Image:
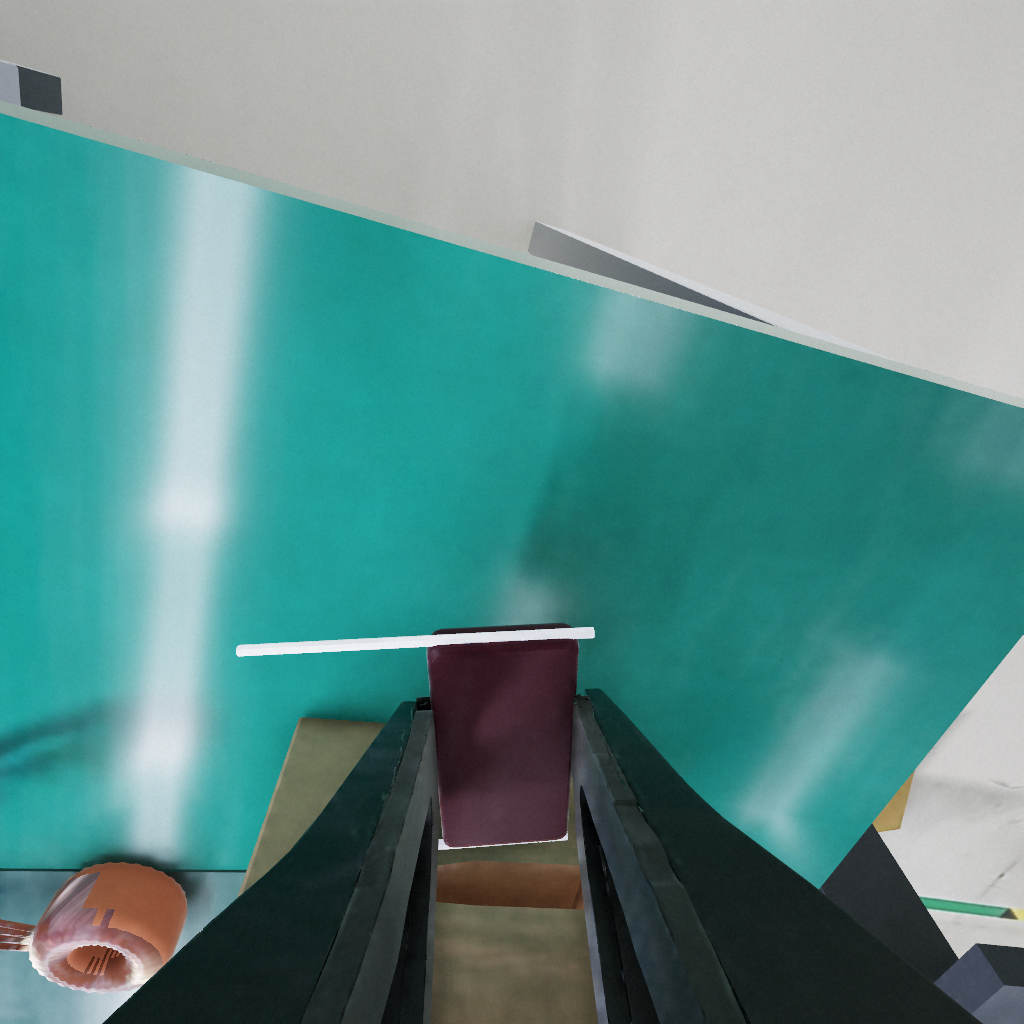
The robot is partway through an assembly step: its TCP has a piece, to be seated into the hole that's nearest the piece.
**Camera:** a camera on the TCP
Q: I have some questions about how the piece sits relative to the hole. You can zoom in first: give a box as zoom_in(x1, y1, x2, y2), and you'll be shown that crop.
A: zoom_in(50, 454, 620, 1024)
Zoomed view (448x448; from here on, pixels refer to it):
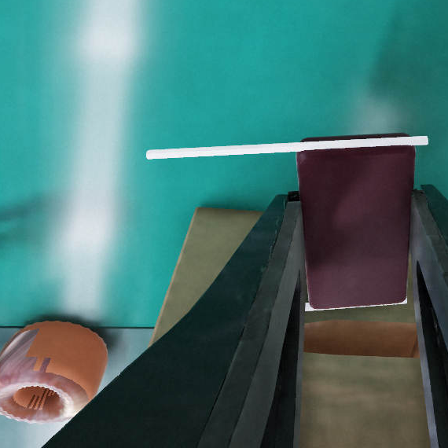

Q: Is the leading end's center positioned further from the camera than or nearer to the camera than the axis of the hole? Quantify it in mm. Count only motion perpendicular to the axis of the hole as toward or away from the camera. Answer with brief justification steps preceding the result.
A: Leading end at (305, 307), hole at (328, 336)
Gap along the axis ≈ 11.7 mm
Pushed straight in, it lands at (300, 340)
Its miss has a component of 8.4 px nearer to the camera
Scale that way ≈ 4.31 px/mm
Offset = 8.4 / 4.31 = 1.9 mm
Answer: 1.9 mm nearer

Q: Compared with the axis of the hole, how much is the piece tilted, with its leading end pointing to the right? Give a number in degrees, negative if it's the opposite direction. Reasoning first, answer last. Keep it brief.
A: Leading end at (305, 307)
30 mm back along its center line: (296, 200)
If it were straight, that would be at (320, 208)
The difference has a component of 24.8 px to the left
At about 5.19 px/mm, that's 24.8 / 5.19 = 4.8 mm
Its tail end leans asin(4.8 / 30) = 9° that way, so its leading end points to the right
Answer: +9

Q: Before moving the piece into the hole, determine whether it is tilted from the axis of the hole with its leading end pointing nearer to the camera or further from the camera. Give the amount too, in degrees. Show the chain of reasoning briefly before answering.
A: Leading end at (305, 307)
30 mm back along its center line: (296, 200)
If it were straight, that would be at (320, 208)
The difference has a component of 4.8 px further from the camera
At about 3.94 px/mm, that's 4.8 / 3.94 = 1.2 mm
Its tail end leans asin(1.2 / 30) = 2° that way, so its leading end points nearer to the camera
Answer: 2 degrees nearer
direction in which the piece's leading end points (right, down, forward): [0.01, 0.91, 0.41]
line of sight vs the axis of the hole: 32 degrees
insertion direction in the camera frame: [-0.15, 0.88, 0.45]
